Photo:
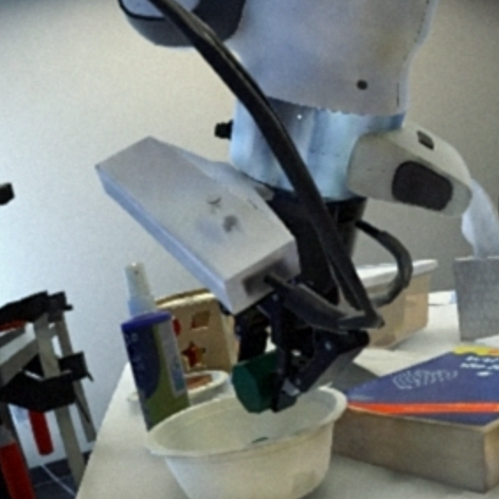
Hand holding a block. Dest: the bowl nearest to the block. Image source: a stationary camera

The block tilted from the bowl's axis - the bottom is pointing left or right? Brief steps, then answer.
Bottom at [275, 403]
30 mm back along its center line: [263, 365]
If it were straight, that would be at [267, 365]
The difference has a component of 4.4 px left
At about 1.36 px/mm, that's 4.4 / 1.36 = 3.2 mm
Its tail end leans asin(3.2 / 30) = 6° that way, so its bottom points right
Answer: Right

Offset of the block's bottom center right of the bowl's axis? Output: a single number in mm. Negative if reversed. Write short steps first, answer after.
Bottom at [275, 403], bowl at [244, 415]
Gap along the axis ≈ 4.9 mm
Pushed straight in, it lands at [276, 409]
Its miss has a component of 32.8 px right
Scale that way ≈ 1.33 px/mm
Offset = 32.8 / 1.33 = 24.7 mm
Answer: +24.7

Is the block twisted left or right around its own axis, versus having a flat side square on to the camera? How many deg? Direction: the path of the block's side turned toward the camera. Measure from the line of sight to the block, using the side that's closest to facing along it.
Right, 29°

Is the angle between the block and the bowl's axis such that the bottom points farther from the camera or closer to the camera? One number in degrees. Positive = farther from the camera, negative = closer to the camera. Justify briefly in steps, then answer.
If it were straight, the block would be seen about 76° from end-on
It's seen about 77° from end-on
Its tail end leans 77 - 76 = 1° farther from the camera, so its bottom points closer to the camera
Answer: -1
